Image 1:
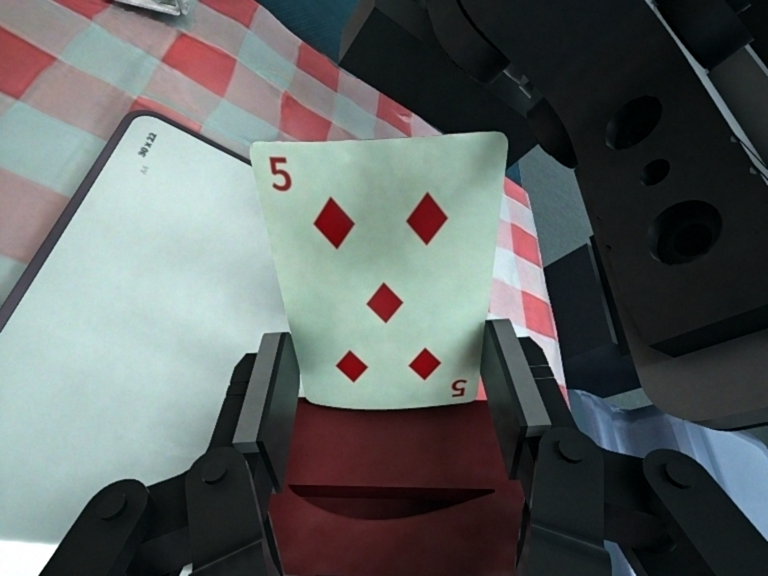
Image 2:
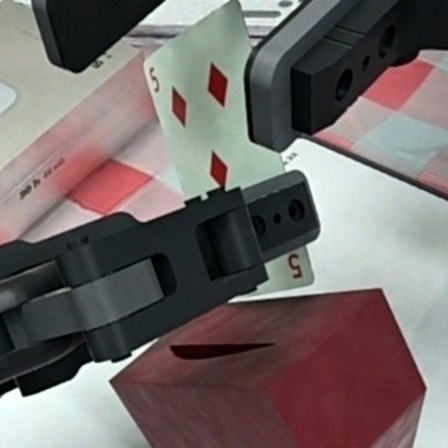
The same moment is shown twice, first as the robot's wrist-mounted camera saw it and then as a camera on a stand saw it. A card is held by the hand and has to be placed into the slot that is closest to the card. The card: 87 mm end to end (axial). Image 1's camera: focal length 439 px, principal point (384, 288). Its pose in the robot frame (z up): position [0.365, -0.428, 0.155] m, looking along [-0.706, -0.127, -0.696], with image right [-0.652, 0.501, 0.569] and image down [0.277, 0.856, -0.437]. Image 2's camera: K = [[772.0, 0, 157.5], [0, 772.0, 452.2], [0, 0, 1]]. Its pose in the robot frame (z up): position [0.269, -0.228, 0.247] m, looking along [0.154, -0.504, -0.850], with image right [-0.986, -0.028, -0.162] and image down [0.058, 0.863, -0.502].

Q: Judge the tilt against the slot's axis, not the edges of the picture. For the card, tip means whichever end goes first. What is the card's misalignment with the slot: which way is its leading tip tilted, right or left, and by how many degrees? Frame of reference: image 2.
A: Left, 12 degrees

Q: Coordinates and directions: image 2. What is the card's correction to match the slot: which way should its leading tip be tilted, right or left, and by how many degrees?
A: Right, 12 degrees

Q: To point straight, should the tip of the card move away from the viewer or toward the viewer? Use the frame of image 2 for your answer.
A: away

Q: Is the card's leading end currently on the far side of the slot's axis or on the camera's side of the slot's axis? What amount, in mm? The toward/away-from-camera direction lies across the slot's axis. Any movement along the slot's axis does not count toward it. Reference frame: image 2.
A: far side, 15.4 mm

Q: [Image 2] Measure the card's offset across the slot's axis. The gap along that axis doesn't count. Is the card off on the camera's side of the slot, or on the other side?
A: the other side
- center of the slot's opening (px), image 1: (390, 503)
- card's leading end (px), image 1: (390, 405)
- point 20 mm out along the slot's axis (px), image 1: (389, 484)
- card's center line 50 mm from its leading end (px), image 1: (383, 279)
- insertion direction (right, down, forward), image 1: [0.02, 0.63, 0.78]
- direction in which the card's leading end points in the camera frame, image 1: [0.04, 0.81, 0.59]
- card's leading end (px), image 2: (258, 294)
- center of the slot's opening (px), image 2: (209, 352)
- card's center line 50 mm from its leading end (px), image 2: (216, 149)
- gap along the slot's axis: 3.9 mm
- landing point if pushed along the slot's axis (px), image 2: (263, 304)
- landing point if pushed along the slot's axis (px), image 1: (390, 409)

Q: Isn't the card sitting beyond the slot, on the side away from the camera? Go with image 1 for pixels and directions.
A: Yes

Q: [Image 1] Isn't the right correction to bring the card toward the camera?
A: Yes
